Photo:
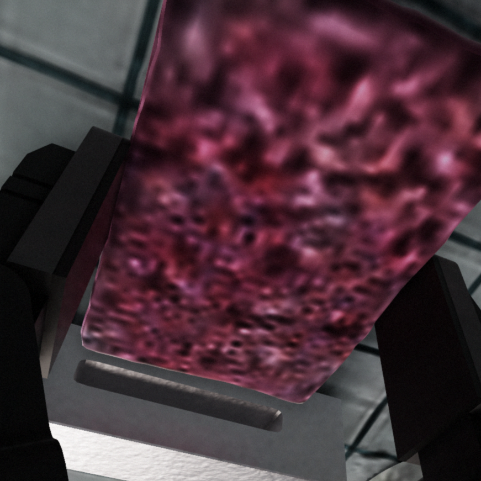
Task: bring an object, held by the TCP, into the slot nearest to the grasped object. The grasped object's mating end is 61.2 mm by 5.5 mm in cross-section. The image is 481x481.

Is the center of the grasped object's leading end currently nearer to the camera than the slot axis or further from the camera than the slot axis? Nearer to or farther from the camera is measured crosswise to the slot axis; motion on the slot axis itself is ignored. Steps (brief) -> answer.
Leading end at [200, 373], slot at [185, 397]
Gap along the axis ≈ 22.8 mm
Pushed straight in, it lands at [175, 414]
Its miss has a component of 19.9 px nearer to the camera
Scale that way ≈ 3.02 px/mm
Offset = 19.9 / 3.02 = 6.6 mm
Final answer: Nearer

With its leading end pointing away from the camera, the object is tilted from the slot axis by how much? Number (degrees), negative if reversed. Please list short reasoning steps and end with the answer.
If it were straight, the object would be seen about 36° from end-on
It's seen about 38° from end-on
Its tail end leans 38 - 36 = 2° further from the camera, so its leading end points nearer to the camera
Final answer: -2

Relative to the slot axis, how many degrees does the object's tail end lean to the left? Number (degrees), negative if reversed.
1

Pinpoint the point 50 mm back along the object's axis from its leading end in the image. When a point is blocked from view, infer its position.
[278, 233]

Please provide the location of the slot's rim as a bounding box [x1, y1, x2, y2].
[73, 360, 282, 431]

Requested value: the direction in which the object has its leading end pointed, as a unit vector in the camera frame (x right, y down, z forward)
[-0.41, 0.66, 0.62]

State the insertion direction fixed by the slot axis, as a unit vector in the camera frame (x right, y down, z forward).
[-0.42, 0.64, 0.65]
